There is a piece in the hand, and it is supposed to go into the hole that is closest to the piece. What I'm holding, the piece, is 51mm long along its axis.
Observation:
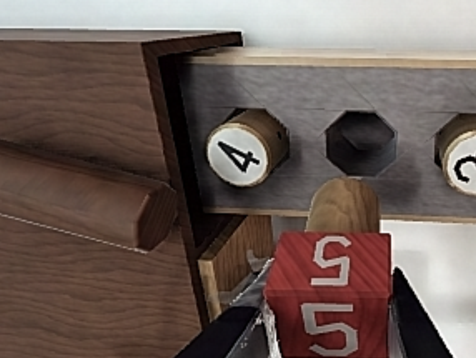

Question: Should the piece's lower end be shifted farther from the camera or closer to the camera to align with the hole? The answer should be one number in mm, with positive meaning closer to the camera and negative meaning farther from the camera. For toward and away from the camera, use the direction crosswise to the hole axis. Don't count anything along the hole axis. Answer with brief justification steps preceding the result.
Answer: Leading end at (347, 200), hole at (361, 145)
Gap along the axis ≈ 26.4 mm
Pushed straight in, it lands at (355, 172)
Its miss has a component of 27.2 px farther from the camera
Scale that way ≈ 2.27 px/mm
Offset = 27.2 / 2.27 = 12.0 mm
Answer: 12.0
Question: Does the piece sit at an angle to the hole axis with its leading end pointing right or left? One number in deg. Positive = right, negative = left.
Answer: -7
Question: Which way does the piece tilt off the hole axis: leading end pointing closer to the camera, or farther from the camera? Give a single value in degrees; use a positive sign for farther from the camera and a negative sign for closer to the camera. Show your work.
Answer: If it were straight, the piece would be seen about 28° from end-on
It's seen about 40° from end-on
Its tail end leans 40 - 28 = 12° farther from the camera, so its leading end points closer to the camera
Answer: -12
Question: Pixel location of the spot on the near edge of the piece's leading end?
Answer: (355, 176)
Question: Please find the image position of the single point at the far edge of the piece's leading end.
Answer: (338, 222)
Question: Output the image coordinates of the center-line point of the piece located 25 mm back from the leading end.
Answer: (340, 253)
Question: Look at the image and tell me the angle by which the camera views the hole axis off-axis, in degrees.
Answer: 19
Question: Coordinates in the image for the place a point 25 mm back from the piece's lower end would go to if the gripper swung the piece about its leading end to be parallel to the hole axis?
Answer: (335, 237)
